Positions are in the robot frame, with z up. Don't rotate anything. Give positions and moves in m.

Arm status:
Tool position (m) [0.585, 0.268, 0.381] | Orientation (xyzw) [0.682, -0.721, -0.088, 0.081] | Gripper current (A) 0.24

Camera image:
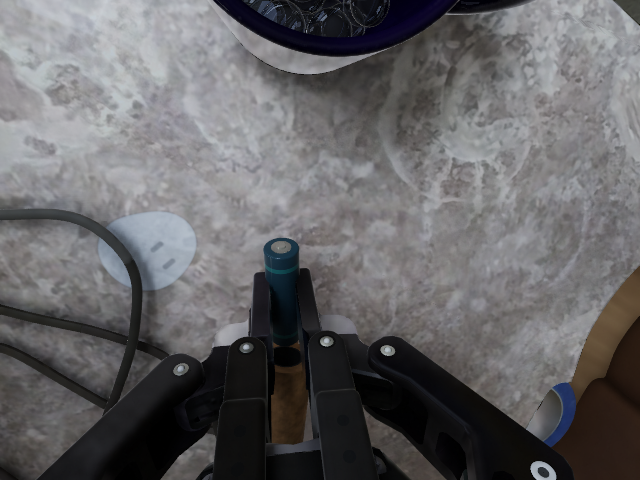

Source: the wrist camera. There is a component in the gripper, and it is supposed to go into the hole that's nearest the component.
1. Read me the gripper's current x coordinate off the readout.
0.585 m
